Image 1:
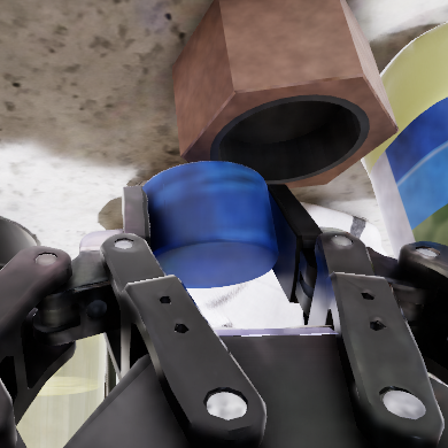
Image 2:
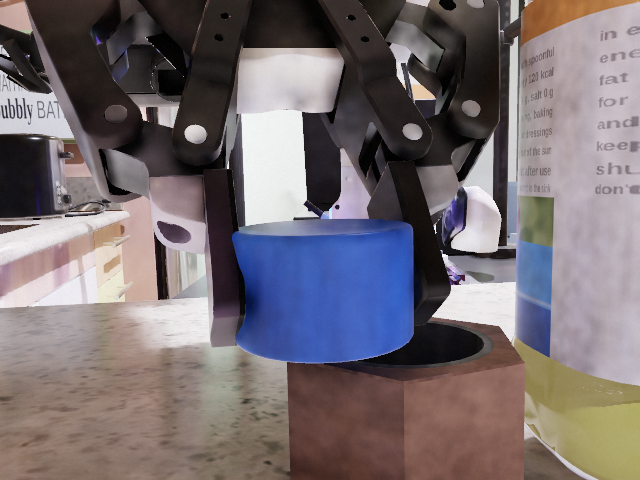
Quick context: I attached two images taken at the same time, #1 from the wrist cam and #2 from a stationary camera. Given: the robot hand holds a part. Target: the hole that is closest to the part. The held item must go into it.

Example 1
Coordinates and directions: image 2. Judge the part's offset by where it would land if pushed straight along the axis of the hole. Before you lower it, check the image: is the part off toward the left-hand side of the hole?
Yes

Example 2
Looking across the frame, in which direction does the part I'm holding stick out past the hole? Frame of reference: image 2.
To the left.

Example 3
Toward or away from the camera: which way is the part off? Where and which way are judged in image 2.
Toward the camera

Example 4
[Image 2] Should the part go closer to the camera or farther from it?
Farther

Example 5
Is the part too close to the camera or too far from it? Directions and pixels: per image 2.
Too close
